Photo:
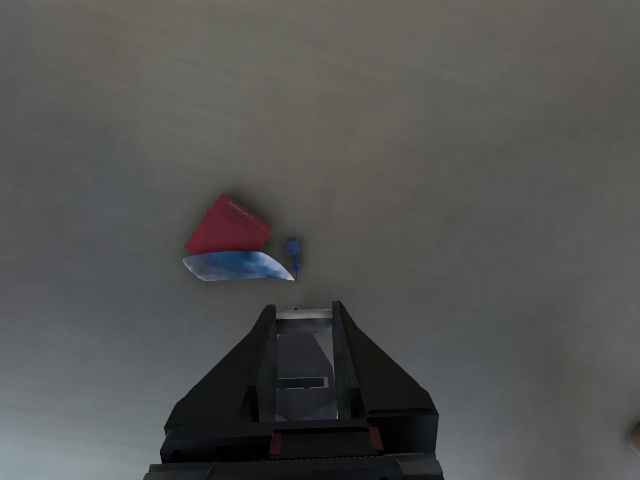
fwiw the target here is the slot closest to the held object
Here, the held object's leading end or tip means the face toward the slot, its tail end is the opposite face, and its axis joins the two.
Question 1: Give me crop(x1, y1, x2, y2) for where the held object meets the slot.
crop(220, 280, 380, 440)
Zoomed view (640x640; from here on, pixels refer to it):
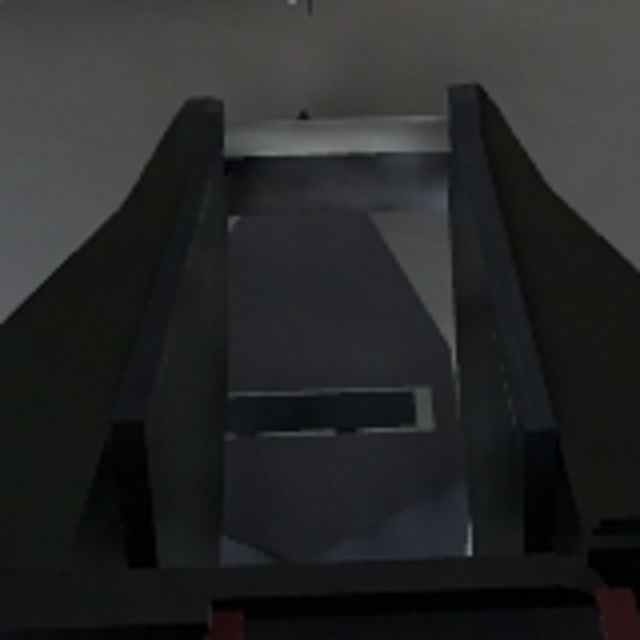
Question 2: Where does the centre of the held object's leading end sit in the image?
[343, 195]
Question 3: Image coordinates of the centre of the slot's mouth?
[302, 412]
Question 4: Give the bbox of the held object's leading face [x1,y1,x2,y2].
[228, 174, 458, 216]
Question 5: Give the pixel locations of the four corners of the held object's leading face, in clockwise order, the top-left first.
[230, 181], [454, 174], [458, 209], [228, 216]
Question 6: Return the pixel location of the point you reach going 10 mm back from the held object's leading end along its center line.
[342, 142]
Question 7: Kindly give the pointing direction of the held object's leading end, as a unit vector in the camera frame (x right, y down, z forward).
[-0.01, 0.82, 0.57]
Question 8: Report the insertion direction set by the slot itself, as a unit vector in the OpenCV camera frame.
[-0.01, 0.93, 0.36]
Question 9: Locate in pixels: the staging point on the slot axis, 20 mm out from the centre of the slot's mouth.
[300, 294]
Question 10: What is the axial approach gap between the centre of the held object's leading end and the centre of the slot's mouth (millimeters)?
32.0
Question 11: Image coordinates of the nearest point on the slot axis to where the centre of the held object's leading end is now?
[299, 217]
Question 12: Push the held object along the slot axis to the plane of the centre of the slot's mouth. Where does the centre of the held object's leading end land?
[344, 386]
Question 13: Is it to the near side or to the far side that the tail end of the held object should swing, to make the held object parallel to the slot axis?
far side
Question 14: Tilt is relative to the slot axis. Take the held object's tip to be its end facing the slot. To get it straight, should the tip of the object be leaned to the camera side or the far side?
Lean it 14° to the camera side.
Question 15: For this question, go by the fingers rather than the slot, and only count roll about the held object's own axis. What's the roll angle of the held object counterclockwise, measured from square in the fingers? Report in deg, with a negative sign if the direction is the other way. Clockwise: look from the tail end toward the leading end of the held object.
0
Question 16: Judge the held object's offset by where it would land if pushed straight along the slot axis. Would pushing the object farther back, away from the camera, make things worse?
Yes
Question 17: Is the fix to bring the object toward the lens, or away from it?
Toward the lens, 4.6 mm.
